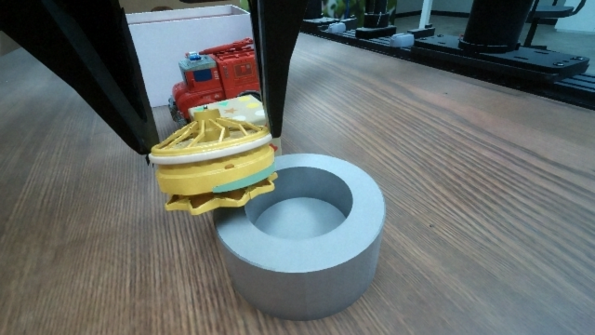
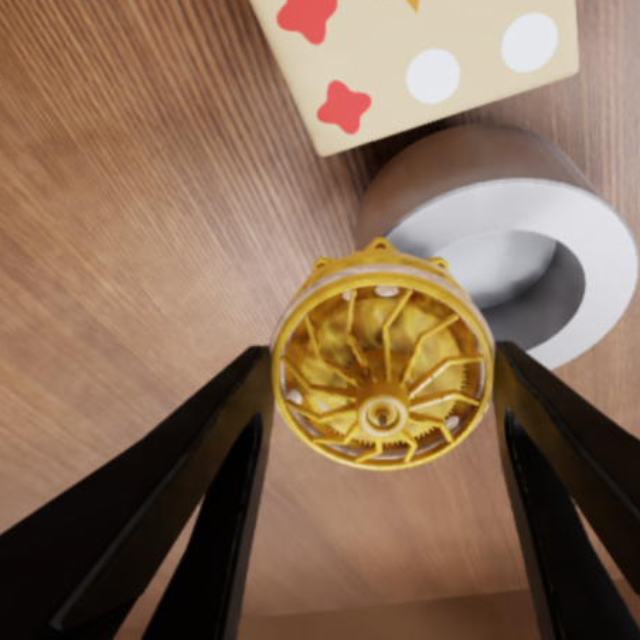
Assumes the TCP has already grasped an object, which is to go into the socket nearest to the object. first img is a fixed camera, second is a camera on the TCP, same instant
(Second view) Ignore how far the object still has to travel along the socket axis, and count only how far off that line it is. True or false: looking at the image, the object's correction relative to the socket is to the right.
True
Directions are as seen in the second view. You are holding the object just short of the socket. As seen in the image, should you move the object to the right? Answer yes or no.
Yes
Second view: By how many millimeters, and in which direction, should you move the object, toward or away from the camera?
9.2 mm away from the camera
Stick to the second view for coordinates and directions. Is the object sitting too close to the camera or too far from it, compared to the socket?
Too close
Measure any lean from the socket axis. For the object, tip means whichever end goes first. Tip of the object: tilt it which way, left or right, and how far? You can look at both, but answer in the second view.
3° to the right
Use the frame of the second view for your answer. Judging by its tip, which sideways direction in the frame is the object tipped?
Left
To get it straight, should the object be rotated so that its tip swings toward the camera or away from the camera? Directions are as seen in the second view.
Toward the camera
